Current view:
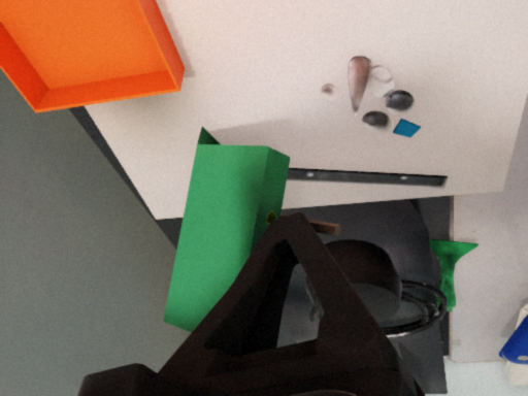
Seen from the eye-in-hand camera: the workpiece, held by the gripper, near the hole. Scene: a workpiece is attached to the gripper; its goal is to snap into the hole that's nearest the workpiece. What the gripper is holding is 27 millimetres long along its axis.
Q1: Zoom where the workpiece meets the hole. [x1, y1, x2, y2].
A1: [230, 160, 350, 280]
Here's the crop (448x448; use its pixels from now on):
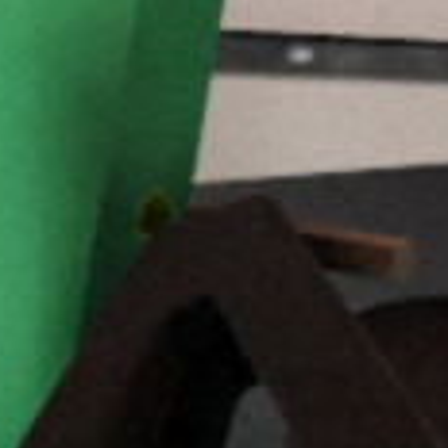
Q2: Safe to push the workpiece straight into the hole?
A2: Not yet. Swing the workpiece's back end 7 degrees farther from the camera, pivoting on its leading end. Shift the workpiece 4.0 mm farther from the camera. Then push it straight in.
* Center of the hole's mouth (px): [155, 217]
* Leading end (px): [193, 224]
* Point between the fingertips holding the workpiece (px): [225, 237]
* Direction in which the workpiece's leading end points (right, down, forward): [-0.73, -0.10, 0.68]
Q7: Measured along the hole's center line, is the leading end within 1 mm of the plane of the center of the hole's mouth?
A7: No
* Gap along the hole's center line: 7.8 mm
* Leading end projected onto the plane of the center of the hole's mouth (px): [134, 216]
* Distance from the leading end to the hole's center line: 4.0 mm
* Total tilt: 7 degrees
